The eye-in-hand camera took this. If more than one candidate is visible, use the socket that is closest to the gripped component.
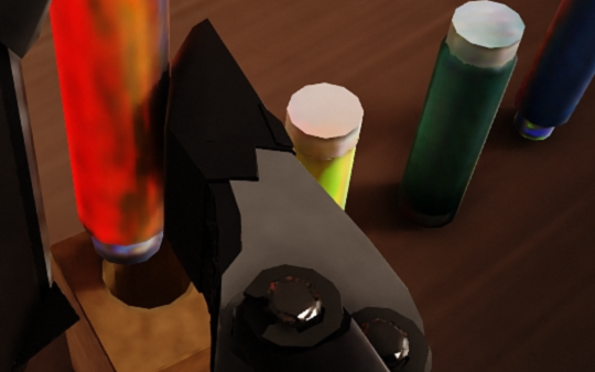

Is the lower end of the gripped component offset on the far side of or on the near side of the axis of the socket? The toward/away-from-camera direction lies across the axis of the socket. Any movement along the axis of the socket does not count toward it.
Far side
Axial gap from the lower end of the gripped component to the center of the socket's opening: 5.7 mm
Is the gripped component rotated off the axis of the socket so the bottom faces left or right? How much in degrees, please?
0°
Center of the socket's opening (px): (148, 268)
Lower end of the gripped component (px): (127, 237)
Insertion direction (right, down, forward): [-0.03, 0.60, 0.80]
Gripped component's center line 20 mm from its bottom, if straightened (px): (122, 162)
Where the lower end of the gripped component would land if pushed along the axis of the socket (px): (128, 255)
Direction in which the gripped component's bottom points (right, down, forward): [-0.01, 0.67, 0.74]
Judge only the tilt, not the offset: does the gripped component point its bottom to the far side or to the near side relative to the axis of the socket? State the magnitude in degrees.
Near side, 5°
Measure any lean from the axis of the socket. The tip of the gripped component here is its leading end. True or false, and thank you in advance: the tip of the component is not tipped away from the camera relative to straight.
True
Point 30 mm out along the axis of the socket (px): (144, 157)
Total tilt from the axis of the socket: 5°
